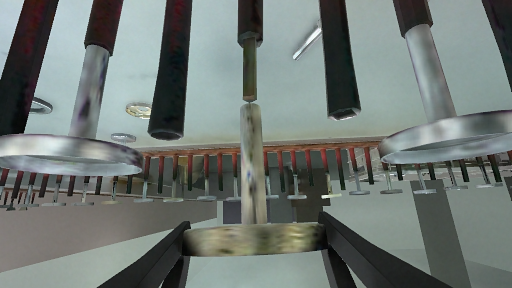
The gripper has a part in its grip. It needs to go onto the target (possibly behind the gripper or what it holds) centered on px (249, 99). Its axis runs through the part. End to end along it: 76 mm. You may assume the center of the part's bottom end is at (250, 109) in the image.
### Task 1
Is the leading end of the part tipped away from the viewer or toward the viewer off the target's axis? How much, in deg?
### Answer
7° away
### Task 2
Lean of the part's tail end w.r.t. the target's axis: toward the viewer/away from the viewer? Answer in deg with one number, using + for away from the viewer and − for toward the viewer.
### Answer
-7
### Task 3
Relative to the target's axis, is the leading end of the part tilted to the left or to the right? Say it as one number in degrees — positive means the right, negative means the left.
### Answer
0
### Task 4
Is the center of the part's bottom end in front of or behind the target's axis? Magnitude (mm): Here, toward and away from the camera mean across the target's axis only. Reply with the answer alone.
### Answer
7.4 mm behind
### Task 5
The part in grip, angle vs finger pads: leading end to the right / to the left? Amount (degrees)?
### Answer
0°
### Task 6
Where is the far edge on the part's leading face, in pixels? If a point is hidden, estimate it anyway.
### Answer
(250, 114)
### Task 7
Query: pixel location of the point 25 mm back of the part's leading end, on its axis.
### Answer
(251, 147)
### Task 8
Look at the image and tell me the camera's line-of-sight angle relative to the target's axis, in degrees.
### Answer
63
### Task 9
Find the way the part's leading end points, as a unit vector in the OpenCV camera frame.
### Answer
[-0.04, -0.92, 0.40]
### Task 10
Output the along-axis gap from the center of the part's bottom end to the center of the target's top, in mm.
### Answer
2.3
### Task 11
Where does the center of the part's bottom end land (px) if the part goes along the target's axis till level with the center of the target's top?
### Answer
(250, 105)
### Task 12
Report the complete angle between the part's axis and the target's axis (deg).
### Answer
7
